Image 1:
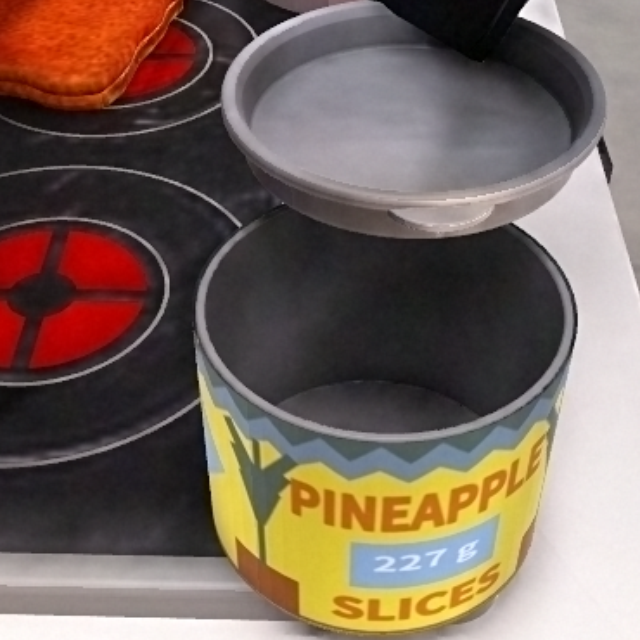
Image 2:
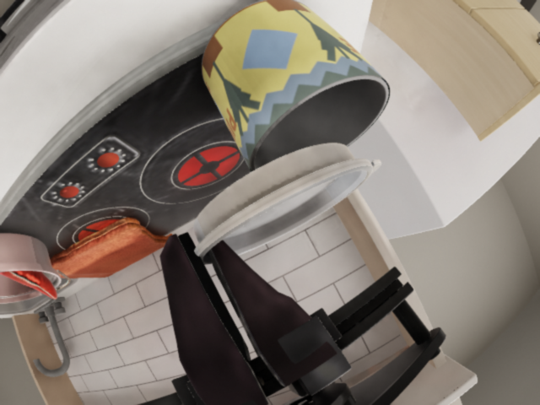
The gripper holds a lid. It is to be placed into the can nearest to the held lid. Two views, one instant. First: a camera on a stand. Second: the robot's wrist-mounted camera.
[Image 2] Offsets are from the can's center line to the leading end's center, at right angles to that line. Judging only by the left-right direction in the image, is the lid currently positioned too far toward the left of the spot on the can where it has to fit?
Yes
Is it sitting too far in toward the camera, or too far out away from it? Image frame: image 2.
Too far in toward the camera
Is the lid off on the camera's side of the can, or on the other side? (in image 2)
the camera's side
